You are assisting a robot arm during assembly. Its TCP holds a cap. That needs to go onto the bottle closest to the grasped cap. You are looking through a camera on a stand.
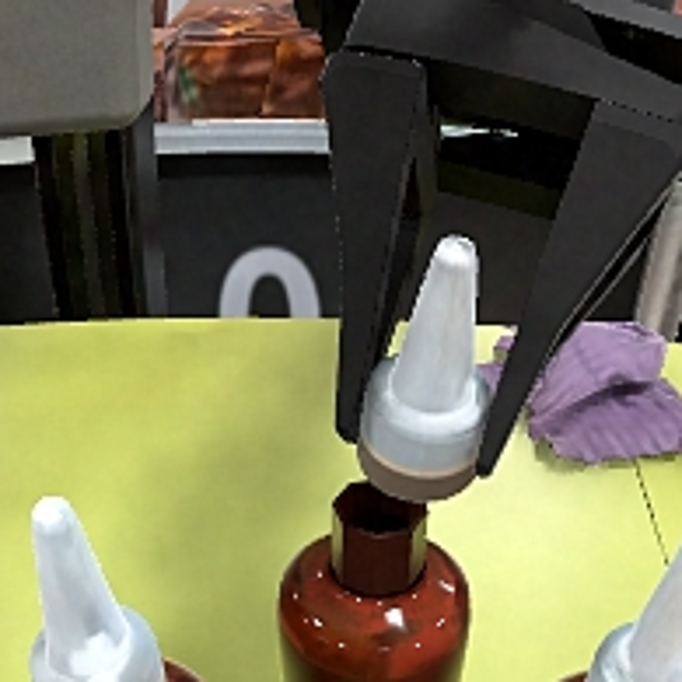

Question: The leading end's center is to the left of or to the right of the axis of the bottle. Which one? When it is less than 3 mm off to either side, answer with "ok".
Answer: right
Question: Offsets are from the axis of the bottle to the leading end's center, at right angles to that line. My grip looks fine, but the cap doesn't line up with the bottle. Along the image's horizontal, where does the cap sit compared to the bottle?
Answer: To the right of it.
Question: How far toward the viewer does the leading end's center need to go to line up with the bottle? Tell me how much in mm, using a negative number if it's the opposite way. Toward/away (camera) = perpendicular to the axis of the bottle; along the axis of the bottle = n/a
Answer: 3.4
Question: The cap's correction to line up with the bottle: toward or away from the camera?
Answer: Toward
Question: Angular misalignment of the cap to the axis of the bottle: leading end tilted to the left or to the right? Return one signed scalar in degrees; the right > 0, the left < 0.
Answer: -3
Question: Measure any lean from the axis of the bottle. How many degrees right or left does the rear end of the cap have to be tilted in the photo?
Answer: 3° left.
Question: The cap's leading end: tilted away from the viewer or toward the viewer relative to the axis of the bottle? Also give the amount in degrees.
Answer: 10° away
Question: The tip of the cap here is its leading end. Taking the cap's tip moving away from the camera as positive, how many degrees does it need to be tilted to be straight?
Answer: -10°
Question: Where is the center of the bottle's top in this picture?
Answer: (380, 506)
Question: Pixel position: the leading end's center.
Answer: (418, 456)
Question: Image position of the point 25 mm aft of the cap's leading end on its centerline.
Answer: (432, 375)
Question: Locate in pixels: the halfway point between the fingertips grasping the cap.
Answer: (412, 457)
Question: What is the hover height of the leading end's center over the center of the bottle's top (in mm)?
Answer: 12.9
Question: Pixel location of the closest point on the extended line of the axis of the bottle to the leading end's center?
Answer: (383, 462)
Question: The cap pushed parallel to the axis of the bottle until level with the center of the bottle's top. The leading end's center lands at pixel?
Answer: (414, 500)
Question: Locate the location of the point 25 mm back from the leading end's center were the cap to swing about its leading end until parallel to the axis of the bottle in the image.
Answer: (427, 362)
